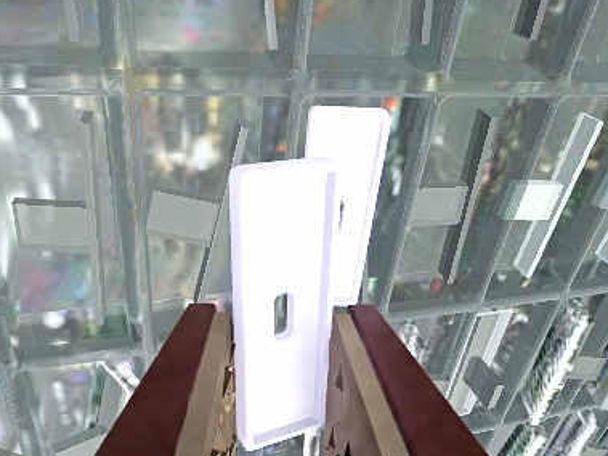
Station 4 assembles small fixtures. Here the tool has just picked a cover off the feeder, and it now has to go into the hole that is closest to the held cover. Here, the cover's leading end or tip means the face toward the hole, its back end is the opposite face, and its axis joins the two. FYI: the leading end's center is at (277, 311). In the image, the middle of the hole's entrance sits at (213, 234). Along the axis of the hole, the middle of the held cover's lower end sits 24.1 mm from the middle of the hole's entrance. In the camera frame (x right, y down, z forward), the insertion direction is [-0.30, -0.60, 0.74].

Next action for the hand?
Tilt the cover's back end 11 degrees left and 4 degrees away from the camera, pivoting on its leading end. Shift the cover 3.3 mm left. Then guide it straight in.
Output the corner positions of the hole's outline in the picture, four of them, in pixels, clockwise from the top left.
(134, 95), (291, 96), (268, 330), (151, 345)
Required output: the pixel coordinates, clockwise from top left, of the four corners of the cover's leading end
(226, 165), (329, 154), (313, 413), (235, 439)
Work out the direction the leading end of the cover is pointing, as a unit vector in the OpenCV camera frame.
[-0.45, -0.45, 0.77]
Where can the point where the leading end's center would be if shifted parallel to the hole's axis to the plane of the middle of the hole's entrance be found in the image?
(229, 220)
